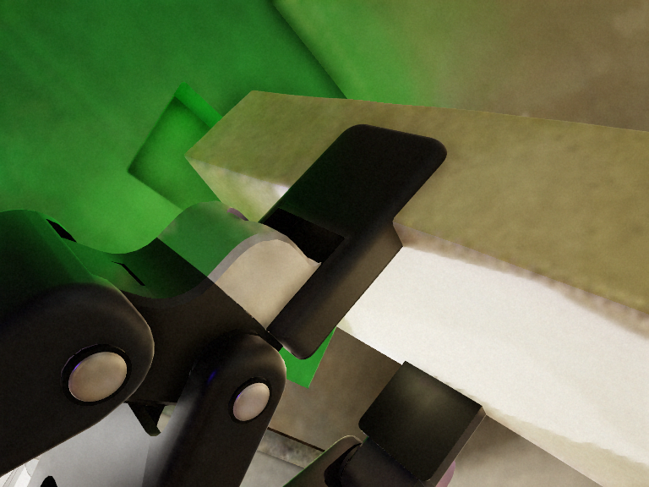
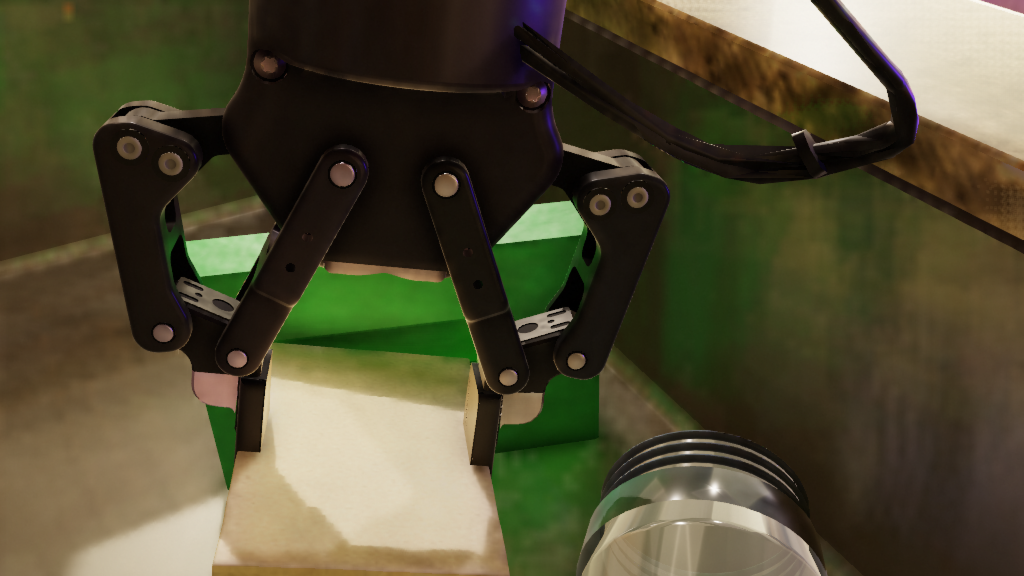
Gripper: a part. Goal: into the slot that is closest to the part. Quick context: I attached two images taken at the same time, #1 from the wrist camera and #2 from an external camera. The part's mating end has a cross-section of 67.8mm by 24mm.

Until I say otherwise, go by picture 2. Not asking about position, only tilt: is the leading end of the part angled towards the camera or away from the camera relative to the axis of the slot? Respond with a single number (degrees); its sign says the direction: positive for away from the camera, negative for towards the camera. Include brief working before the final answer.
If it were straight, the part would be seen about 38° from end-on
It's seen about 29° from end-on
Its rear end leans 38 - 29 = 9° towards the camera, so its leading end points away from the camera
=> 9
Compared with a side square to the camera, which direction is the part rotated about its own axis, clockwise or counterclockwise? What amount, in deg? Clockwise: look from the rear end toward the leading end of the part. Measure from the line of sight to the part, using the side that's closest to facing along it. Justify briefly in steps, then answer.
Across its leading end, its midline runs from (262, 373) to (465, 387)
Square to the camera, that would run from (262, 378) to (465, 381)
So it's rolled about 4° clockwise
=> Clockwise, 4 deg
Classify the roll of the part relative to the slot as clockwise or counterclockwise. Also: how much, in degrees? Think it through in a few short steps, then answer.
Across its leading end, its midline runs from (262, 373) to (465, 387)
Matched to the slot, that would run from (263, 391) to (465, 369)
So it's rolled about 12° clockwise
=> Clockwise, 12 deg
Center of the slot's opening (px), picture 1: (251, 201)
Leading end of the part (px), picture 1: (283, 214)
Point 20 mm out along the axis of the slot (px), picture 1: (298, 209)
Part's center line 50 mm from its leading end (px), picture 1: (425, 274)
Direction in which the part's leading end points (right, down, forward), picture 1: [-0.66, -0.29, 0.69]
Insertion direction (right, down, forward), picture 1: [-0.71, -0.15, 0.68]
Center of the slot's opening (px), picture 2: (377, 361)
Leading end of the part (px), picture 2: (365, 380)
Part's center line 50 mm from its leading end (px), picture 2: (362, 464)
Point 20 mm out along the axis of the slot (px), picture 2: (380, 397)
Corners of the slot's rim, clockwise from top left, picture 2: (266, 341), (477, 317), (481, 379), (279, 404)
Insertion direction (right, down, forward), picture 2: [-0.15, -0.53, 0.83]
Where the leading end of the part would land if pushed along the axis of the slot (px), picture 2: (364, 362)
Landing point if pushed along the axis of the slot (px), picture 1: (260, 210)
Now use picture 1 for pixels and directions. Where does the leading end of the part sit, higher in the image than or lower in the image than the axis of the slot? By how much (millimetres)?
Lower, 2.2 mm
